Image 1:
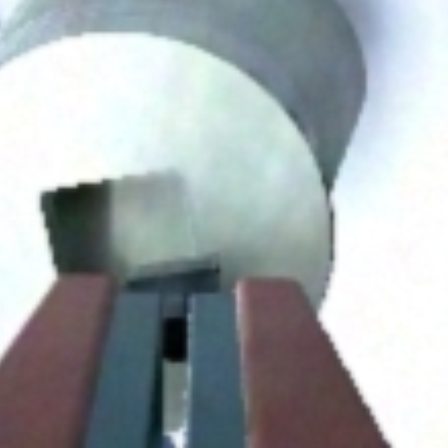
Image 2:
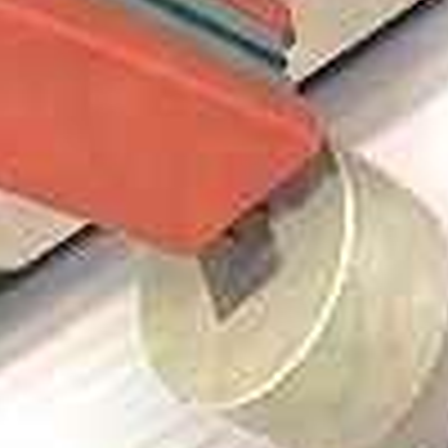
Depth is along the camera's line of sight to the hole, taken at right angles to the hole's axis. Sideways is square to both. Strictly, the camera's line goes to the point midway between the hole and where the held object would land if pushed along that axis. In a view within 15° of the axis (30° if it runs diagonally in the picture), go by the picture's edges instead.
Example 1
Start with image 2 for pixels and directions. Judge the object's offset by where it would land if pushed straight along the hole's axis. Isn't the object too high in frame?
Yes

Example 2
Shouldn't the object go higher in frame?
No
